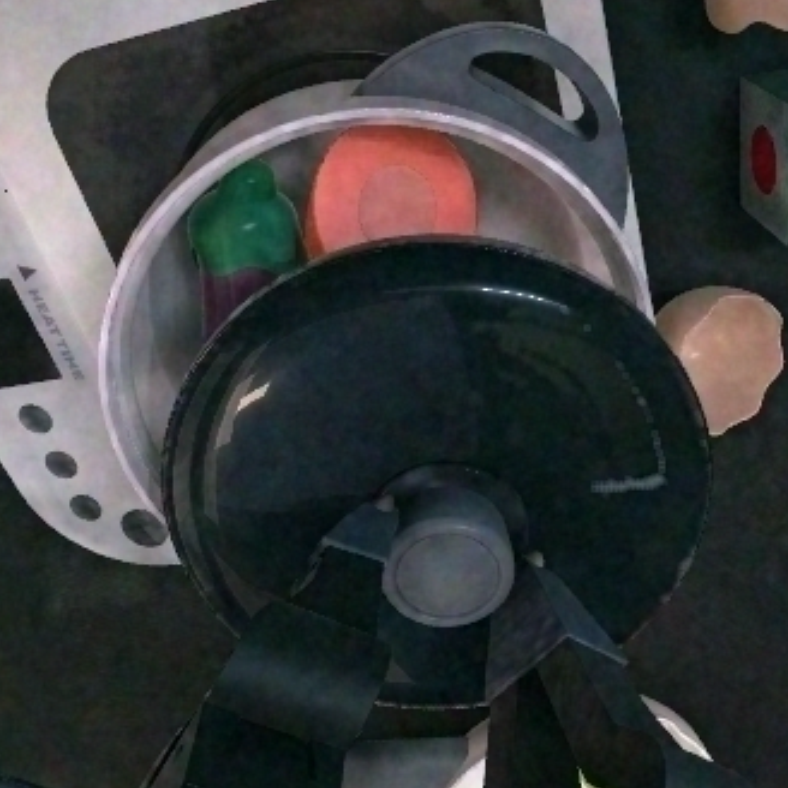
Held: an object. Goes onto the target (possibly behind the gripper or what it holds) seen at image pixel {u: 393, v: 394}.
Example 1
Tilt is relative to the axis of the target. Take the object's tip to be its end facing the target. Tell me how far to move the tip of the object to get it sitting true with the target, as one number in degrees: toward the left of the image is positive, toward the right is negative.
7°

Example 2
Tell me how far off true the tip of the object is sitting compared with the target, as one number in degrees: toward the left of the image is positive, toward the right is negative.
-7°

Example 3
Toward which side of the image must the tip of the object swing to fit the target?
Left

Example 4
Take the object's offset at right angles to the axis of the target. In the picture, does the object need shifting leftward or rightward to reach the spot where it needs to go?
It needs shifting leftward.

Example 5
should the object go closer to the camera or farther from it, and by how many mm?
closer to the camera, 21 mm

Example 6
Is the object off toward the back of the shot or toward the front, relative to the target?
Toward the back
